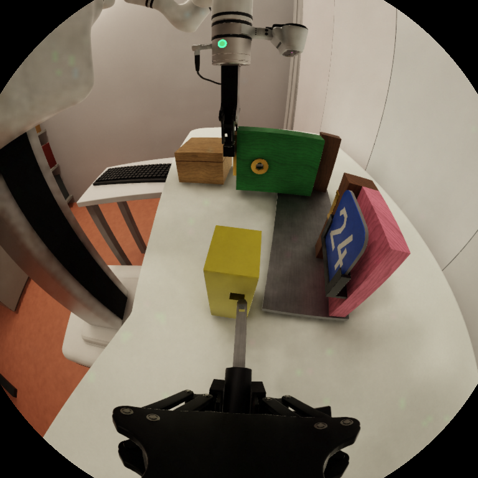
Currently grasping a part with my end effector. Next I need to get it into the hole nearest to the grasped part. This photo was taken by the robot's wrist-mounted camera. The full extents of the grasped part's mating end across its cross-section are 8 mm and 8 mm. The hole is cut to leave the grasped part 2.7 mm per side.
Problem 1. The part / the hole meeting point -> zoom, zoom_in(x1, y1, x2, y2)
zoom_in(190, 260, 290, 360)
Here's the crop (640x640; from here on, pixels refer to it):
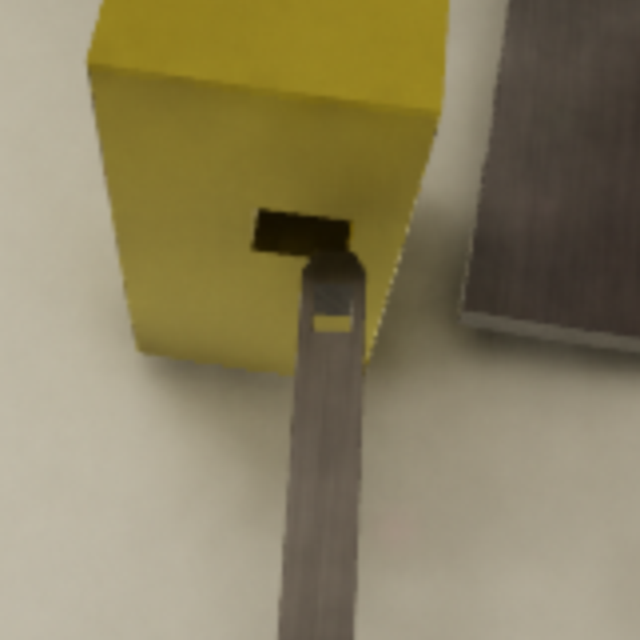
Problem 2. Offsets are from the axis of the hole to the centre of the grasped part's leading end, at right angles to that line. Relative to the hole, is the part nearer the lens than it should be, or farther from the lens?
Nearer
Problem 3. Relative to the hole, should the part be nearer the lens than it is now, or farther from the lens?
Farther
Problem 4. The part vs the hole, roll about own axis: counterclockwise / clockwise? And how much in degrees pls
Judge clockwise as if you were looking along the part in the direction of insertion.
Hard to tell from this view: probably between 14° clockwise and 17° counterclockwise. I'd look again from closer, or from another side.
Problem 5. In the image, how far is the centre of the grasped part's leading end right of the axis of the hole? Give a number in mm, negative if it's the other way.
+4.7
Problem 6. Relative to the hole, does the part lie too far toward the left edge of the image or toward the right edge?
It lies too far toward the right edge.
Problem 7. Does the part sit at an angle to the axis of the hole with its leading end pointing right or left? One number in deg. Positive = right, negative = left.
-3
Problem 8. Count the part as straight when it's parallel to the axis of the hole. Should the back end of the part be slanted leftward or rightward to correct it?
It should be slanted leftward.
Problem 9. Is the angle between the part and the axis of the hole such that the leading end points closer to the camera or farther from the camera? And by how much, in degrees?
Farther, 7°
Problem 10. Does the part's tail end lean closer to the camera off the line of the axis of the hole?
Yes
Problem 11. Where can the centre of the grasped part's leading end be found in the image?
(334, 260)
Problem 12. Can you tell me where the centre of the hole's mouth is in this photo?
(301, 236)
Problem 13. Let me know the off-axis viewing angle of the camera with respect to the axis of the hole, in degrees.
65°
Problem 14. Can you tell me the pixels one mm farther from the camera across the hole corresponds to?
3.2
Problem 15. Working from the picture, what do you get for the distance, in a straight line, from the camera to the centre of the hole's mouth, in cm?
16.8 cm
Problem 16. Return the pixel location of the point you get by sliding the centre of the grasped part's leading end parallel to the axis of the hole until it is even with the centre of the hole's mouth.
(339, 221)
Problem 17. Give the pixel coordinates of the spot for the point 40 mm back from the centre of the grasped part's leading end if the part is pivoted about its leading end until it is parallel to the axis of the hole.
(296, 565)
